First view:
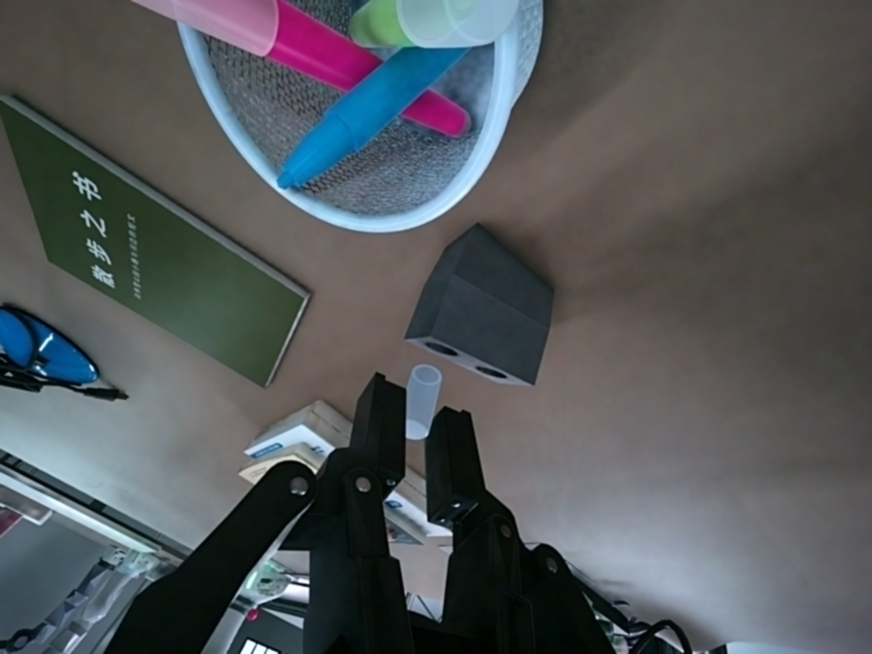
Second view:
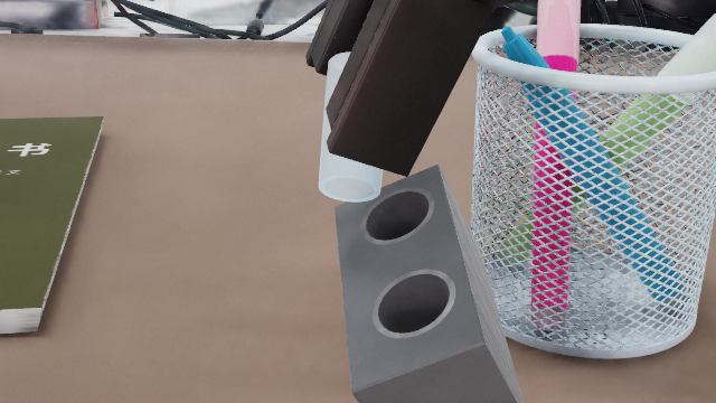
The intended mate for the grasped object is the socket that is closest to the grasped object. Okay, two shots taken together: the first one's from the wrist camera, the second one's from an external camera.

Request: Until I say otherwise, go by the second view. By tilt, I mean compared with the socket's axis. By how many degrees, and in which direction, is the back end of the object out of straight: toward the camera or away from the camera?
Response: 5°, away from the camera
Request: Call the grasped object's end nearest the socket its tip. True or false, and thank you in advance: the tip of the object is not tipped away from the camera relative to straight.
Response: True
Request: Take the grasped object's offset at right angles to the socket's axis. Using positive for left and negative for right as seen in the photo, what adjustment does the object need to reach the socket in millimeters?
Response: -7.1 mm
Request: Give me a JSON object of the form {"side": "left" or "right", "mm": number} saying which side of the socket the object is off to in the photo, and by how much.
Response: {"side": "left", "mm": 7.1}
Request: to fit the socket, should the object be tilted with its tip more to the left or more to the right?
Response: right
